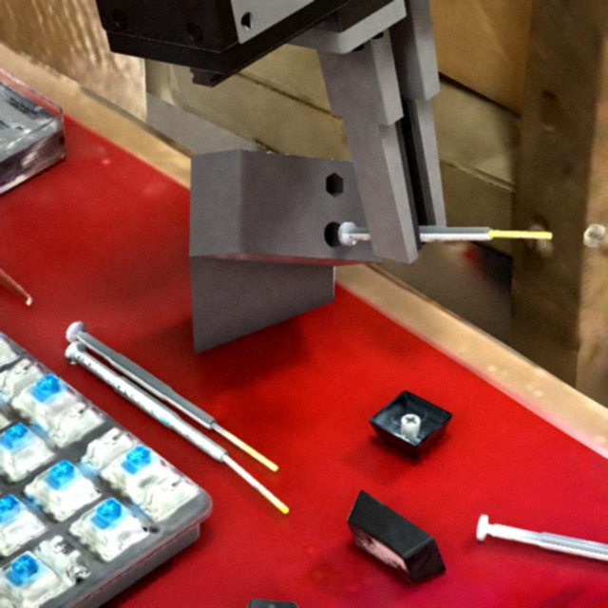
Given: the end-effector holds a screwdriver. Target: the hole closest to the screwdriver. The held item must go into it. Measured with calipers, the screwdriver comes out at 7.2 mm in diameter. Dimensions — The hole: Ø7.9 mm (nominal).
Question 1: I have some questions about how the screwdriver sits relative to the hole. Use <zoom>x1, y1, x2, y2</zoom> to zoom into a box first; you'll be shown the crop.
<zoom>290, 180, 390, 280</zoom>
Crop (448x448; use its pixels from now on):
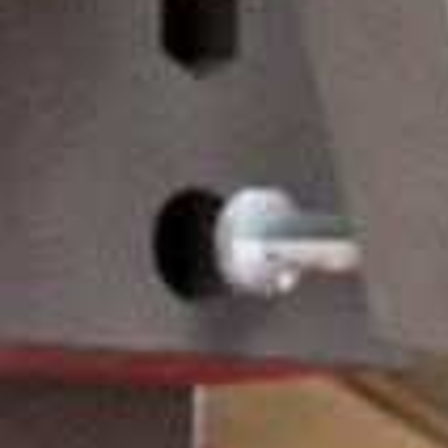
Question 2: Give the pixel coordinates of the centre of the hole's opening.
[197, 245]
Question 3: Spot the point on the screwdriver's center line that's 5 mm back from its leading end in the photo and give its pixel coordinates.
[301, 243]
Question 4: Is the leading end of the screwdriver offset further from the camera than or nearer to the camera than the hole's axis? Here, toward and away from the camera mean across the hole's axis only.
further
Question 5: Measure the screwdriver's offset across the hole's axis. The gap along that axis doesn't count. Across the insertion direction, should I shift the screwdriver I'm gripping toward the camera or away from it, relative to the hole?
I should shift it toward the camera.
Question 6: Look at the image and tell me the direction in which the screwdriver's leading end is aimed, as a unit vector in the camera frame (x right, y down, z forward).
[-0.68, -0.02, 0.73]
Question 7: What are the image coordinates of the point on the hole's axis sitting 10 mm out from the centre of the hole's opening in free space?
[293, 237]
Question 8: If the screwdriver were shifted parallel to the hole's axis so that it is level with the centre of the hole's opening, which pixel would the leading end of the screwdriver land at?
[246, 243]
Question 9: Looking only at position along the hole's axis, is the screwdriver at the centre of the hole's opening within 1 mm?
yes
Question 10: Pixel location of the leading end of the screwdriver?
[248, 242]
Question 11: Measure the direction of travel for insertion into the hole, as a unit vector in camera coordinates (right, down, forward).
[-0.63, 0.03, 0.78]
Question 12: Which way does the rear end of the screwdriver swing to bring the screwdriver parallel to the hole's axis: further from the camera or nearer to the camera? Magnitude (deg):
4.1° nearer
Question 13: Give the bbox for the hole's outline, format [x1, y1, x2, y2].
[151, 188, 242, 303]
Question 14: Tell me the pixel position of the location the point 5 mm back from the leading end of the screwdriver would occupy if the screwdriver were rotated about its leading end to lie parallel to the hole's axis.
[296, 238]
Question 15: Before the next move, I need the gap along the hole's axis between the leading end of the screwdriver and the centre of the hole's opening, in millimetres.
0.3
